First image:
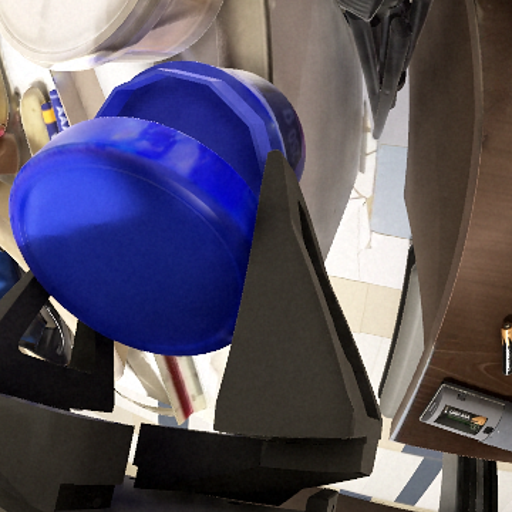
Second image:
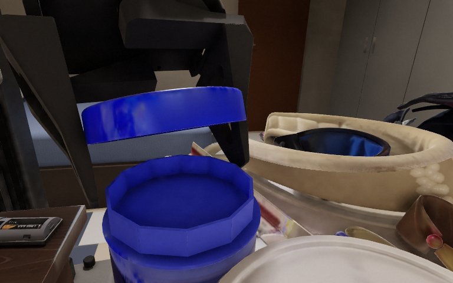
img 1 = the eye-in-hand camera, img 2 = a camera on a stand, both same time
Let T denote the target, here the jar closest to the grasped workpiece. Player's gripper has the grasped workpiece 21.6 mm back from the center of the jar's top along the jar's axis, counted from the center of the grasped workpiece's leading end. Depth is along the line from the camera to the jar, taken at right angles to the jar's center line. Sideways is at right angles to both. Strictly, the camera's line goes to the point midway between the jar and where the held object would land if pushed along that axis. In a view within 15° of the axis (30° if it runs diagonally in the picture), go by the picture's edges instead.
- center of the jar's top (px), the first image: (164, 176)
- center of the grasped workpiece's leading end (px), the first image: (142, 238)
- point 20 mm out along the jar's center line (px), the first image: (130, 191)
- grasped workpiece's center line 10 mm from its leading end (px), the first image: (127, 261)
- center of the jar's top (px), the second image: (182, 183)
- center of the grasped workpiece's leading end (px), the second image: (171, 132)
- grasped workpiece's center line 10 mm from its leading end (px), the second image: (168, 112)
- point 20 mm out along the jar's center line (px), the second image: (181, 144)
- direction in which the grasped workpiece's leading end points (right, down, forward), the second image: [0.15, 0.99, 0.06]
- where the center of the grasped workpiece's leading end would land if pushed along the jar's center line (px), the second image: (173, 171)
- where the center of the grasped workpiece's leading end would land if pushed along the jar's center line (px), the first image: (177, 216)
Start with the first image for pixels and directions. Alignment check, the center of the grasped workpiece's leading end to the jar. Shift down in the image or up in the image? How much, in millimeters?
14 mm up
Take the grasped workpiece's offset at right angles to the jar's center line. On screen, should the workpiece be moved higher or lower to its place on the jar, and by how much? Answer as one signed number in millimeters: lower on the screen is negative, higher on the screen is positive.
+14 mm
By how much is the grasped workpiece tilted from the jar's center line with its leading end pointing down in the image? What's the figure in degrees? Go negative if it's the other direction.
-20
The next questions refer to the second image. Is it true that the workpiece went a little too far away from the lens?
Yes
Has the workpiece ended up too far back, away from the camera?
Yes
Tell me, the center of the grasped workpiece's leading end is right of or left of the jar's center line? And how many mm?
4 mm left
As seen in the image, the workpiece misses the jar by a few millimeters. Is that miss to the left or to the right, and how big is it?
To the left, 4 mm
